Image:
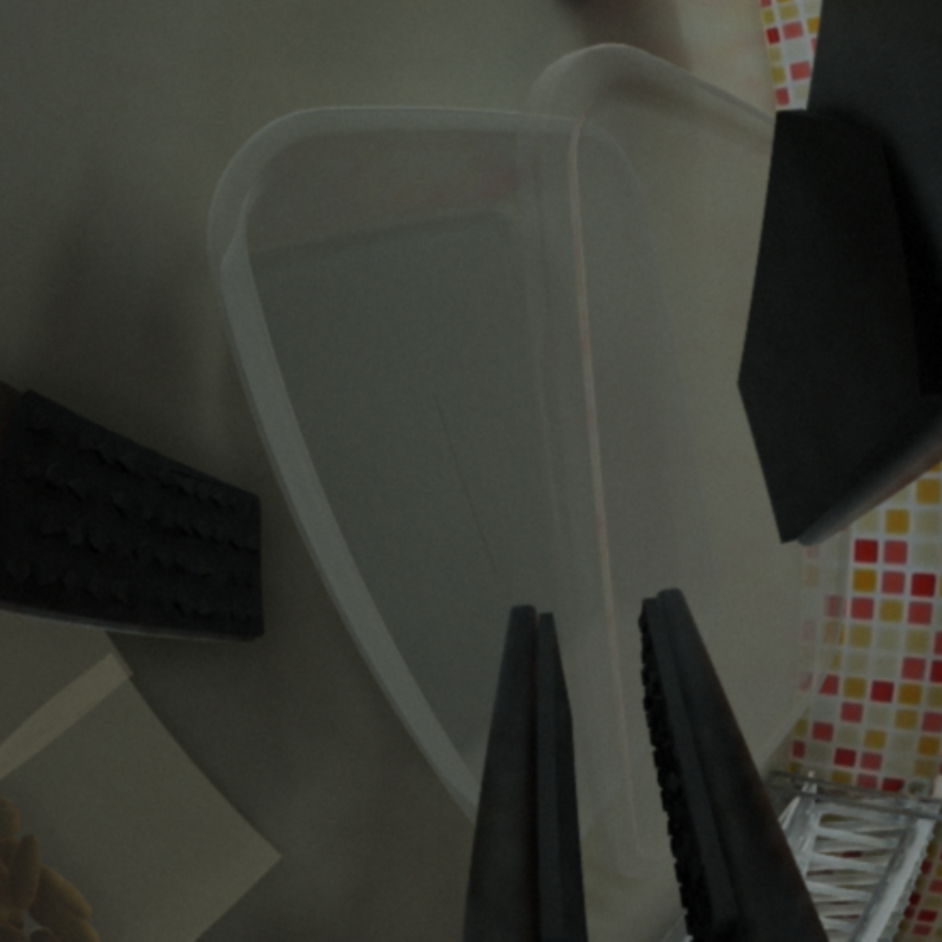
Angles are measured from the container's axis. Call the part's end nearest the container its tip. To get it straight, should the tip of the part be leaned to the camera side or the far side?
Lean it 7° to the camera side.
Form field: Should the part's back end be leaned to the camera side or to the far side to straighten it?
The back end should be leaned 7° to the far side.
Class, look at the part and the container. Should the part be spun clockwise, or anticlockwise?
anticlockwise
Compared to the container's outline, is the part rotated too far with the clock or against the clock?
with
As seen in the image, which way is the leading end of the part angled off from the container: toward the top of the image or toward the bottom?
top
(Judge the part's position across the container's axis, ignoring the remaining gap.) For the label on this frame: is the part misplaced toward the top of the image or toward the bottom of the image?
Top
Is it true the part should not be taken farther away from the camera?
Yes
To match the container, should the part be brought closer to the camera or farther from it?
Closer
